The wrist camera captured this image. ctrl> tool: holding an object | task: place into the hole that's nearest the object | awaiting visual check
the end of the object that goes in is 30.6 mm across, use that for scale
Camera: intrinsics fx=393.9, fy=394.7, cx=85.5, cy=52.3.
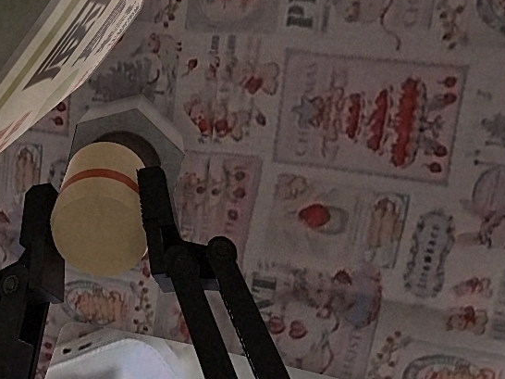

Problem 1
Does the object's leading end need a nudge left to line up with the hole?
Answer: No
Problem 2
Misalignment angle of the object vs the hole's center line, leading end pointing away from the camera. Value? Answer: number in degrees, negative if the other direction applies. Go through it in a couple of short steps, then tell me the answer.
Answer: If it were straight, the object would be seen about 23° from end-on
It's seen about 33° from end-on
Its rear end leans 33 - 23 = 10° farther from the camera, so its leading end points closer to the camera
Final answer: -10
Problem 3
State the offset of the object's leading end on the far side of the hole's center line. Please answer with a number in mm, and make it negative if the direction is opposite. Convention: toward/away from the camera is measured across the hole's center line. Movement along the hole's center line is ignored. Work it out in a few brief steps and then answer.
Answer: Leading end at [106, 178], hole at [121, 169]
Gap along the axis ≈ 24.3 mm
Pushed straight in, it lands at [115, 157]
Its miss has a component of 8.7 px closer to the camera
Scale that way ≈ 2.24 px/mm
Offset = 8.7 / 2.24 = 3.9 mm
Final answer: -3.9
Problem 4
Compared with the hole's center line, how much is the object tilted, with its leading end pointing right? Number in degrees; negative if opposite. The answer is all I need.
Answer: -7
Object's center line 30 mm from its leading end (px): [98, 234]
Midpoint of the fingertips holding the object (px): [99, 181]
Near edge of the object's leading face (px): [119, 143]
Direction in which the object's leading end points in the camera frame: [0.13, -0.25, 0.96]
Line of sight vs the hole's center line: 21°
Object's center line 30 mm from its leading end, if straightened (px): [92, 216]
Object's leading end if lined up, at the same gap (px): [114, 192]
